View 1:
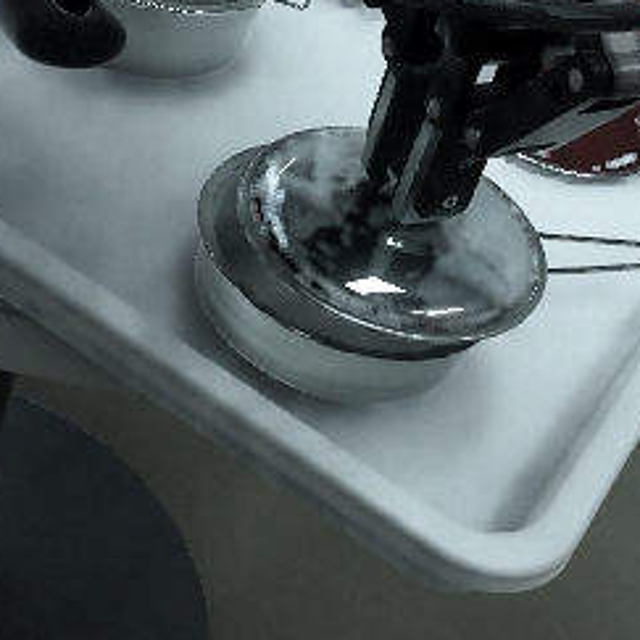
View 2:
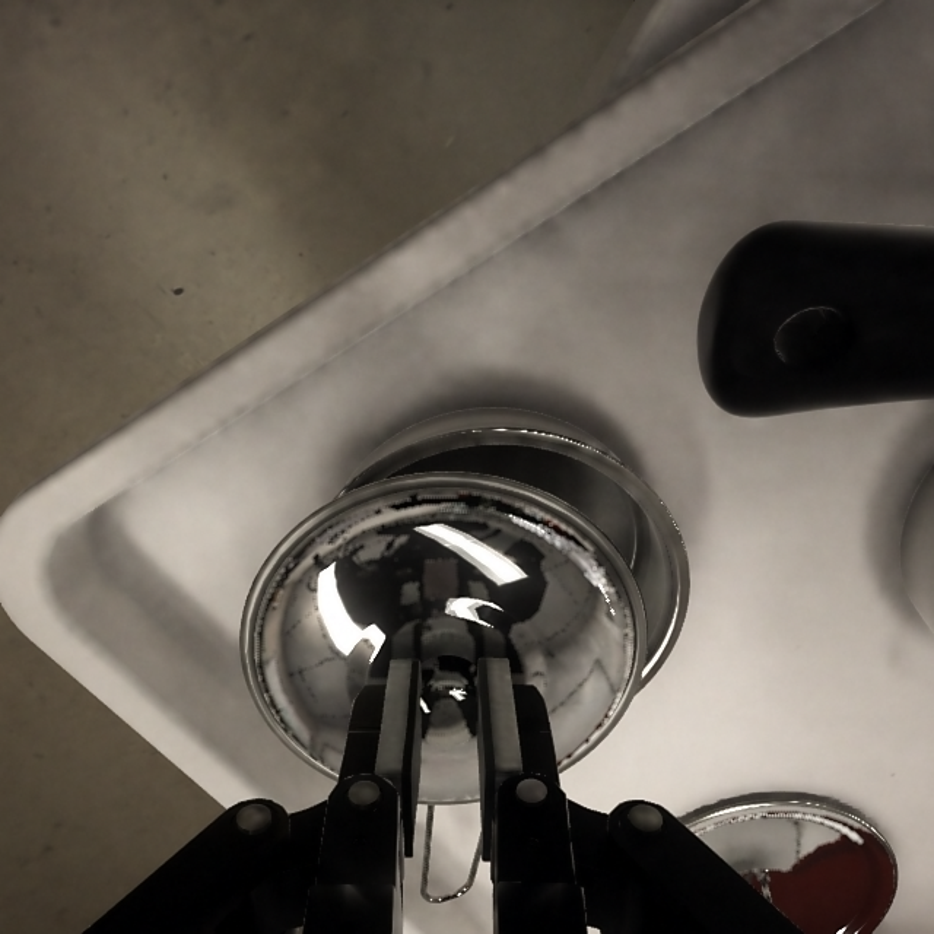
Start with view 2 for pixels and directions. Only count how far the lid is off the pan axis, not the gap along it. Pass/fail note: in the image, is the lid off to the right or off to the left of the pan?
Off to the left
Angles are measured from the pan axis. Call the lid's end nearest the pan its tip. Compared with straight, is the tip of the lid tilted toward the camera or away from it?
The tip is tilted 2° away from the camera.
